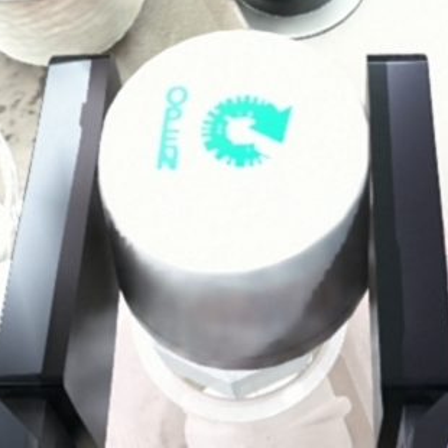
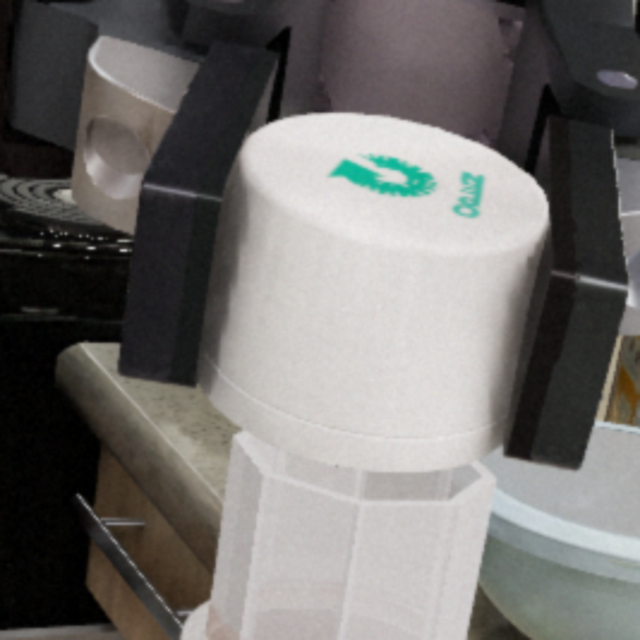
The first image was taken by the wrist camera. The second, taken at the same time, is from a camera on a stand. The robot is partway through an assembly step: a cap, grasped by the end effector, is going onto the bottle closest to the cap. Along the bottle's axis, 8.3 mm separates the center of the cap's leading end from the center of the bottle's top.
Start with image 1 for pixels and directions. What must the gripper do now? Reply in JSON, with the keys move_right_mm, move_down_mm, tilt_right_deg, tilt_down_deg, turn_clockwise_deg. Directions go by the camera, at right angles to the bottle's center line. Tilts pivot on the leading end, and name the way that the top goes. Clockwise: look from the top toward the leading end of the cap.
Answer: {"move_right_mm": -1.9, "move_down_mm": 2.1, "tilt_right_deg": 1, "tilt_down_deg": 12, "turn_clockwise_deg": 0}
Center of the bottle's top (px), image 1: (233, 267)
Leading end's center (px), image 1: (246, 235)
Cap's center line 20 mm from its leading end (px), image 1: (236, 154)
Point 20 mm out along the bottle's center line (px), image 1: (225, 229)
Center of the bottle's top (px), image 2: (365, 456)
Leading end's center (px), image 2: (358, 385)
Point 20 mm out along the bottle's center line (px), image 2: (395, 271)
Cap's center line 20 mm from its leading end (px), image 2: (392, 205)
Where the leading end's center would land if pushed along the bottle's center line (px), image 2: (346, 460)
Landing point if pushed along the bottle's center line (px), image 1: (248, 251)
